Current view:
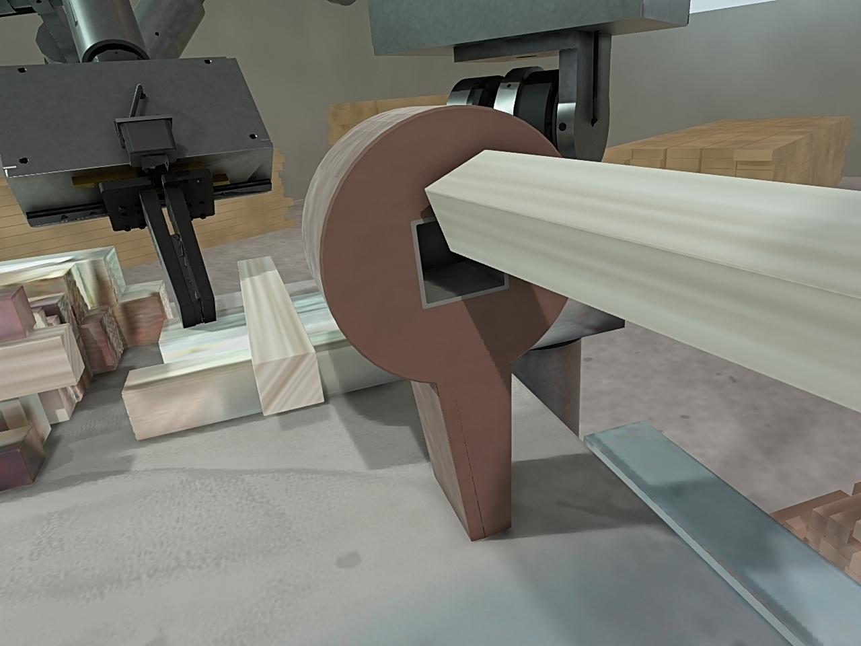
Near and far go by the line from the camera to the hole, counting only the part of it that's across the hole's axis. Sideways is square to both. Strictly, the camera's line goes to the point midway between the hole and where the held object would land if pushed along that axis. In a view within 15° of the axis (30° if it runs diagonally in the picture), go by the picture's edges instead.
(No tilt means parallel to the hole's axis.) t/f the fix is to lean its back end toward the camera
true
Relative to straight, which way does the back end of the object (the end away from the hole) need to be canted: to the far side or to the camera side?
Camera side
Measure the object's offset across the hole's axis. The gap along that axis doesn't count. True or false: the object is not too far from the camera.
True
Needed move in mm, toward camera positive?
-8.2 mm
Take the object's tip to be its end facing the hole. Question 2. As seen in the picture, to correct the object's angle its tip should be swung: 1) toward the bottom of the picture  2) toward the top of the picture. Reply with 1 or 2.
2
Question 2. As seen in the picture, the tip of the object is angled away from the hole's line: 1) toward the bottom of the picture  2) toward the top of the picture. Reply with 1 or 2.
1
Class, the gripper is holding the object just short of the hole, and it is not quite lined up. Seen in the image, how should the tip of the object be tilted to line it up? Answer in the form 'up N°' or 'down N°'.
up 5°
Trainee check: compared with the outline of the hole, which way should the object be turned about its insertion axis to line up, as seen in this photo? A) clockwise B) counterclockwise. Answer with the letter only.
A
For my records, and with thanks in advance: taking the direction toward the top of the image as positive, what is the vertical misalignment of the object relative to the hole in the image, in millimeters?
+12.4 mm
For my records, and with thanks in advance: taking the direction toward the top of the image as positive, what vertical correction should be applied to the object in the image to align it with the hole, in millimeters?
-12.4 mm
